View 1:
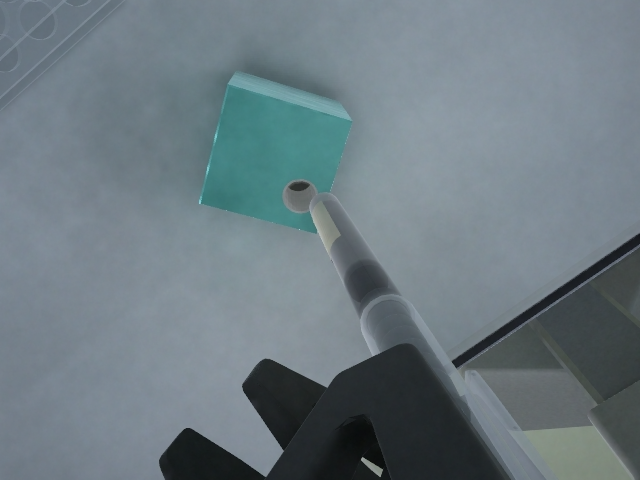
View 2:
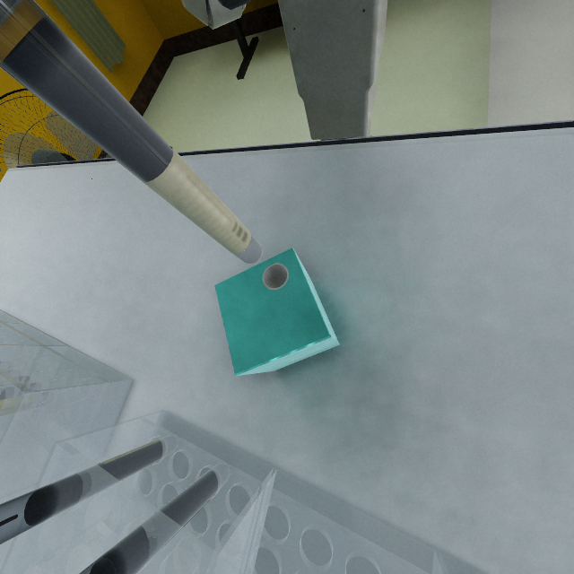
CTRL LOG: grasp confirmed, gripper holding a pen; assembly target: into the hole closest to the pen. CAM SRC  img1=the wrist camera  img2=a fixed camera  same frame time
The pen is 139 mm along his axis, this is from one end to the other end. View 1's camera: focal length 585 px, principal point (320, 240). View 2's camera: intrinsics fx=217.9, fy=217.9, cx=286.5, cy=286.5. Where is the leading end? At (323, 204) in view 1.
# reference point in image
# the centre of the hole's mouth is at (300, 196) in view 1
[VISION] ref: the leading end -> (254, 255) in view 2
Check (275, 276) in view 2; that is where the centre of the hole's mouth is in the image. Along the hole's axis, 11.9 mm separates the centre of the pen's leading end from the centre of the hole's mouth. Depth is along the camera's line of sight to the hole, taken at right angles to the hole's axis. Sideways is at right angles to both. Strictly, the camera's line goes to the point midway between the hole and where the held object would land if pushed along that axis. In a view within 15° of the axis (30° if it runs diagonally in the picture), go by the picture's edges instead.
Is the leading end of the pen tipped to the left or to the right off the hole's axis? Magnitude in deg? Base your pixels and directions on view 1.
Left, 4.8°

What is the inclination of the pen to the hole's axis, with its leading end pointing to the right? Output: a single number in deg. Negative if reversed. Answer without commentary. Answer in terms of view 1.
-4.8

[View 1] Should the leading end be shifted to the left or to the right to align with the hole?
Left

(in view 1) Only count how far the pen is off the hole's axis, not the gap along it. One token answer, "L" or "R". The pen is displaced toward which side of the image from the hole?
R

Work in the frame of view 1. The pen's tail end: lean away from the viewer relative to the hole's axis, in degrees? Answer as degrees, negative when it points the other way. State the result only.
-1.5
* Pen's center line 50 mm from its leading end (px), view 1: (355, 261)
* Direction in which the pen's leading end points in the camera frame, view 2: [0.36, 0.33, 0.87]
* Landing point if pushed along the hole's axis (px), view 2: (265, 266)
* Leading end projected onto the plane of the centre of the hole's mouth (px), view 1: (320, 193)

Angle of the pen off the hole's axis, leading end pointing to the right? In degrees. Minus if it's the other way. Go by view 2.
1.9

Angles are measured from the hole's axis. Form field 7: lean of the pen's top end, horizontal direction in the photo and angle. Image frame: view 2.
Left, 1.9°
